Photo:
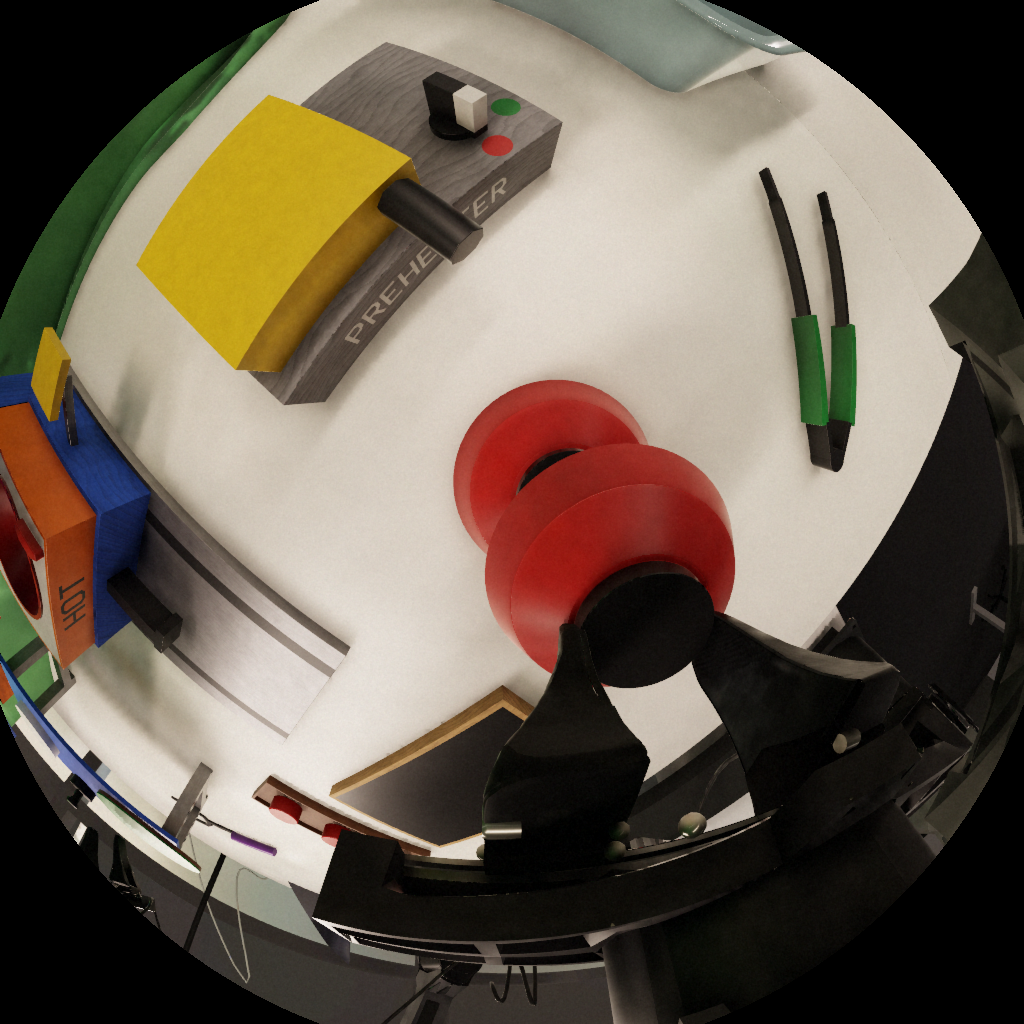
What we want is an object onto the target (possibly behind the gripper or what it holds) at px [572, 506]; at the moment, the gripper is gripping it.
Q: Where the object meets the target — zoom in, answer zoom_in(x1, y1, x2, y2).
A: zoom_in(340, 350, 780, 790)
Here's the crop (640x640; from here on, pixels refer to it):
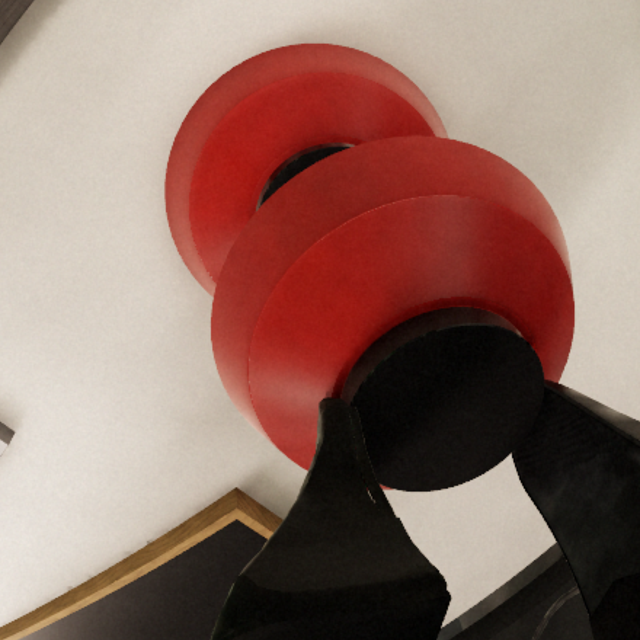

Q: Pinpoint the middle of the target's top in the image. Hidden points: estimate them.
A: (338, 227)

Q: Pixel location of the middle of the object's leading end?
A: (404, 328)

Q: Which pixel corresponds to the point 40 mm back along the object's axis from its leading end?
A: (449, 417)

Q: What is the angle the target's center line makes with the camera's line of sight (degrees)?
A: 20°

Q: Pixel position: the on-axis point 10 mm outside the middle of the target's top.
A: (345, 238)

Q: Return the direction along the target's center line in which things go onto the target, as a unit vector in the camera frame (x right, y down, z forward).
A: [-0.04, -0.30, 0.95]

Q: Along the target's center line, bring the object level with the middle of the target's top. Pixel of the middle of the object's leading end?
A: (388, 304)

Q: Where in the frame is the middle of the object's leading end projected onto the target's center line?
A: (350, 246)

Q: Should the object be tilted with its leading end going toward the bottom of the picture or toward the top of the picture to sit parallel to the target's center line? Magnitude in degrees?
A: down, 2°

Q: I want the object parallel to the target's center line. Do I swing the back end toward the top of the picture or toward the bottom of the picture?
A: up

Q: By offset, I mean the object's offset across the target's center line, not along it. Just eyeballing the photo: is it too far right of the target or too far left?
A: It's too far right.

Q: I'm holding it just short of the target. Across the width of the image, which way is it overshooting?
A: To the right.

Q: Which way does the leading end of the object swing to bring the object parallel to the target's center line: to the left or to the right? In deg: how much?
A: left, 2°

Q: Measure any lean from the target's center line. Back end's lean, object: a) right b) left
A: b

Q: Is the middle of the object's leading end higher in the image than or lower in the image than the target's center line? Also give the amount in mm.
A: lower, 24 mm

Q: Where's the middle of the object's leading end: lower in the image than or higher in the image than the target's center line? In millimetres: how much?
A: lower, 24 mm
